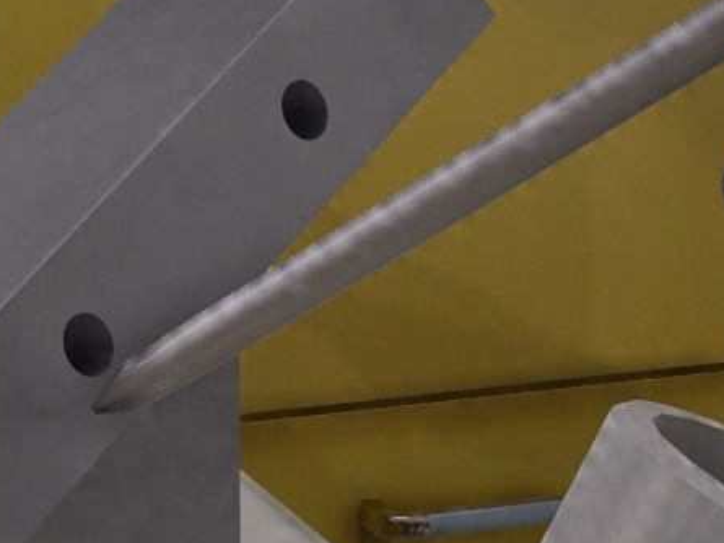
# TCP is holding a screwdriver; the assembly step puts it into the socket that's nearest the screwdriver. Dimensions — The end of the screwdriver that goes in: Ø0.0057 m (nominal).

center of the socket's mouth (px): [88, 344]
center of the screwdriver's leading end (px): [94, 409]
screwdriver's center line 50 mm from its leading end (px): [461, 185]
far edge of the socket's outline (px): [112, 338]
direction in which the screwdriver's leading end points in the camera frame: [-0.72, 0.50, 0.48]
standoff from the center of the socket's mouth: 3 mm
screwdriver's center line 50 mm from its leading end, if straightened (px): [418, 330]
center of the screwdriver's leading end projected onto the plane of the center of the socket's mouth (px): [78, 413]

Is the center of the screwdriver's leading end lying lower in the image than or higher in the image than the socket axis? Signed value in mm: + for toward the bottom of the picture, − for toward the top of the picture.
7

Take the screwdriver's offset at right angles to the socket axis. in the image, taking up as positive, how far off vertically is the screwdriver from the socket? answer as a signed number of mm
-7 mm

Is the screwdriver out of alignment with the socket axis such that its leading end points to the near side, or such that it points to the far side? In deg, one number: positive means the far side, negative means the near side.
-18

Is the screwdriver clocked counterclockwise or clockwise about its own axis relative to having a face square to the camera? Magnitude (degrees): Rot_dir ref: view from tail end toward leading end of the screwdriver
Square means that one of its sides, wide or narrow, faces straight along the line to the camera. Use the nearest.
counterclockwise, 16°

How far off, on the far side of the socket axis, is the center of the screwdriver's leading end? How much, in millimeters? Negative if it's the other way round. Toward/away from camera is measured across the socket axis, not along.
-4

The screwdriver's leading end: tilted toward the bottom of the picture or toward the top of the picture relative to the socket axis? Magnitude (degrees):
down, 15°

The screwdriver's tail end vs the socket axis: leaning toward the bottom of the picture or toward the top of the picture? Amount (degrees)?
up, 15°
